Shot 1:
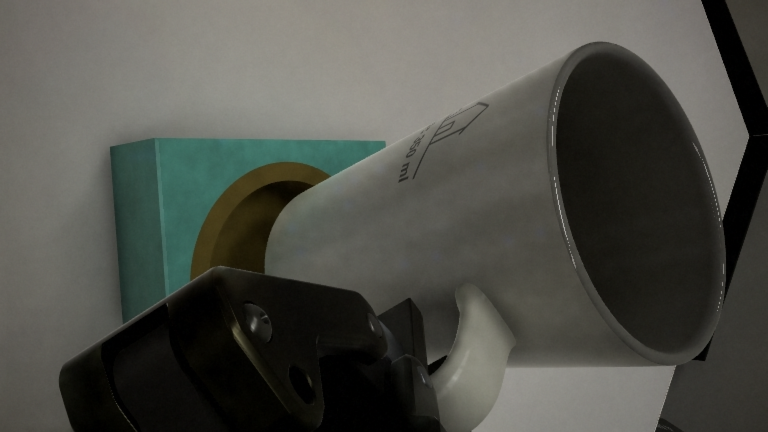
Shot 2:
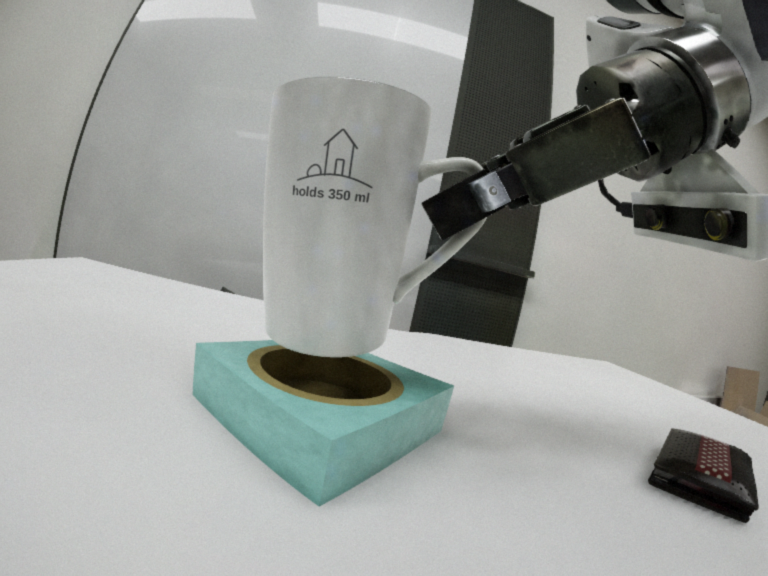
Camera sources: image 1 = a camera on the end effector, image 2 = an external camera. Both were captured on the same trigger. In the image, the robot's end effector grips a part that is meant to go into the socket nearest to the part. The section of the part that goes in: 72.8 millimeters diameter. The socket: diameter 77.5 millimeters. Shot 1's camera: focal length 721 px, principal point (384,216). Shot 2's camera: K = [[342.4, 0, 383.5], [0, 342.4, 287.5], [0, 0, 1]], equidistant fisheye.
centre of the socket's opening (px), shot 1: (293,277)
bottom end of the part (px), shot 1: (341,275)
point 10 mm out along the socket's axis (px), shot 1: (309,278)
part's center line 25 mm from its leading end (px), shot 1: (384,264)
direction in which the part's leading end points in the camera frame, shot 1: [-0.66, 0.22, 0.72]
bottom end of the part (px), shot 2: (325,330)
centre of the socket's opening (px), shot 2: (326,370)
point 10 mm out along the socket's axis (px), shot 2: (329,354)
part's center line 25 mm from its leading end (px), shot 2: (329,288)
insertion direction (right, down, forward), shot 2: [-0.21, 0.98, 0.06]
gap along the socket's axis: 22.9 mm
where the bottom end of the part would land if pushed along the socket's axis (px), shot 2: (318,367)
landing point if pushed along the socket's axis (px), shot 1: (303,273)
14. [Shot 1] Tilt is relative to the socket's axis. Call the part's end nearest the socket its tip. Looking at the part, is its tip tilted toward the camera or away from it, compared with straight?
away
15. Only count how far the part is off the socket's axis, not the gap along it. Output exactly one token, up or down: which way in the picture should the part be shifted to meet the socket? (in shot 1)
down
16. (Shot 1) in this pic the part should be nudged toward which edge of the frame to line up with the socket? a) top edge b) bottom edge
b
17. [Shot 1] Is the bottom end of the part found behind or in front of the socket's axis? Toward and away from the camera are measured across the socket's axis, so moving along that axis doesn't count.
behind
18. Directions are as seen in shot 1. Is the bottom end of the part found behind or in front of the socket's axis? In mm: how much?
behind, 5.0 mm
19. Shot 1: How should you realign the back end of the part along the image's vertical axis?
Tilt it down
